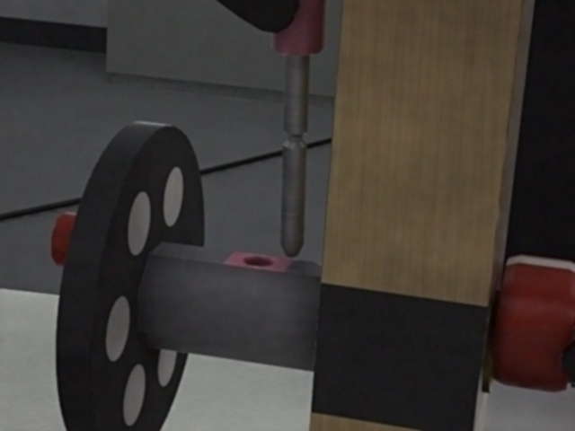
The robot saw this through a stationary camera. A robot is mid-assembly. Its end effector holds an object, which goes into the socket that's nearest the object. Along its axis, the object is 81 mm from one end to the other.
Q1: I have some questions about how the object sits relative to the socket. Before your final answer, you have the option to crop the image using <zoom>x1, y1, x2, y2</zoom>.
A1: <zoom>220, 110, 410, 300</zoom>
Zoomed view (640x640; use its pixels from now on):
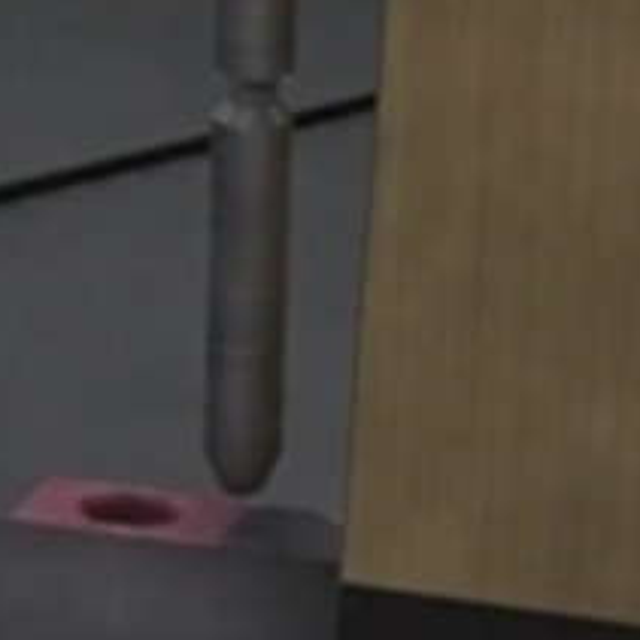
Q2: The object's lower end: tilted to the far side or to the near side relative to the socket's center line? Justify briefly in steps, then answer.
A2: If it were straight, the object would be seen about 71° from end-on
It's seen about 64° from end-on
Its upper end leans 71 - 64 = 7° to the near side, so its lower end points to the far side
So: far side
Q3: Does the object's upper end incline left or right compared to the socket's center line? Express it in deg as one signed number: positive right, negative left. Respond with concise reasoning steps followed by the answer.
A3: Lower end at (241, 489)
30 mm back along its center line: (252, 121)
If it were straight, that would be at (268, 107)
The difference has a component of 15.5 px left
At about 13.54 px/mm, that's 15.5 / 13.54 = 1.1 mm
Its upper end leans asin(1.1 / 30) = 2° that way, so its lower end points right
So: -2
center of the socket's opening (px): (130, 510)
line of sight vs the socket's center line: 71 deg
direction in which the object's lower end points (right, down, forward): [-0.03, 0.91, 0.41]
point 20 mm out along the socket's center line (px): (146, 258)
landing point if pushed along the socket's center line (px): (239, 519)
